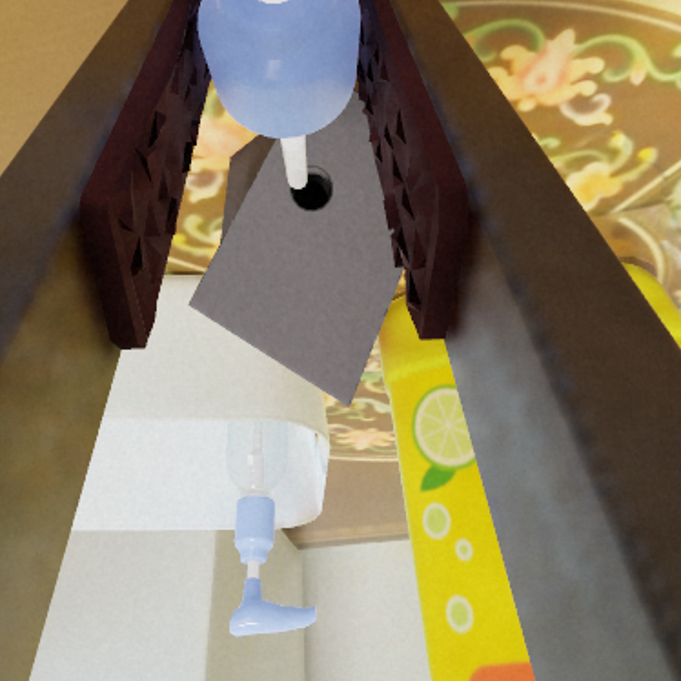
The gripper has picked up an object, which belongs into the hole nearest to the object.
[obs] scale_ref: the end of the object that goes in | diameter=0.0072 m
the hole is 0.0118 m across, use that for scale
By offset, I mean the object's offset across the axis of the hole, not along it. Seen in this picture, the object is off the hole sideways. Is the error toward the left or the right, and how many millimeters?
Toward the left, 3 mm
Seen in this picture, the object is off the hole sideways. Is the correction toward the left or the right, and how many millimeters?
Toward the right, 3 mm
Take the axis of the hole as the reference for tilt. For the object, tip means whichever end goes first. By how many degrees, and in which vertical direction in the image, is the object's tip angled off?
9° down
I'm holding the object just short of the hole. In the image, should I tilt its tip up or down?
Up
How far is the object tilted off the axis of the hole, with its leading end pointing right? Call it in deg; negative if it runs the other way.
+1
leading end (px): x=297, y=178
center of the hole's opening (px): x=311, y=188
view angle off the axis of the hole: 5°
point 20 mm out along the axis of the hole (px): x=311, y=180
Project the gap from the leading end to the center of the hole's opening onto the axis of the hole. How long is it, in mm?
Unclear from nearly end-on: probably 14 to 30 mm. A look from the side would settle it.
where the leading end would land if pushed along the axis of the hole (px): x=299, y=190
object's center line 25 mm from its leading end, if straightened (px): x=295, y=164
